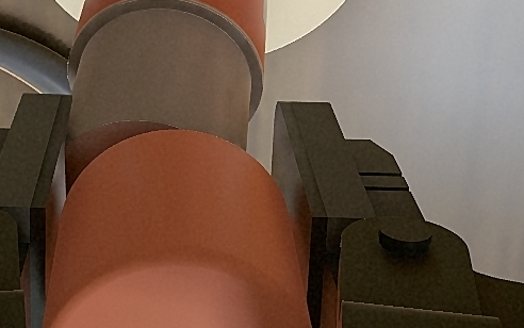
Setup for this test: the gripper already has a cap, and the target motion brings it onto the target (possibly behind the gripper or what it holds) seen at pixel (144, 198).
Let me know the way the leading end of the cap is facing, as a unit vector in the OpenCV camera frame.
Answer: [0.02, -0.27, 0.96]

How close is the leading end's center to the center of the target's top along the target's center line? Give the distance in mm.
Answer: 6.2 mm

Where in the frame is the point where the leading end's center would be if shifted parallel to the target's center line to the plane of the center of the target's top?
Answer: (179, 200)

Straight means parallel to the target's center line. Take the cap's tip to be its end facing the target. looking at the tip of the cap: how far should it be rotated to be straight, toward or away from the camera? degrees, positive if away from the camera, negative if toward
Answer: -17°

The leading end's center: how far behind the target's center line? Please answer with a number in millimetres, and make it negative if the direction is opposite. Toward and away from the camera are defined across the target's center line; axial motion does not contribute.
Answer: -0.5

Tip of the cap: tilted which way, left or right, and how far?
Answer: 4° to the left

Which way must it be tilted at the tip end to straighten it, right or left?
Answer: right
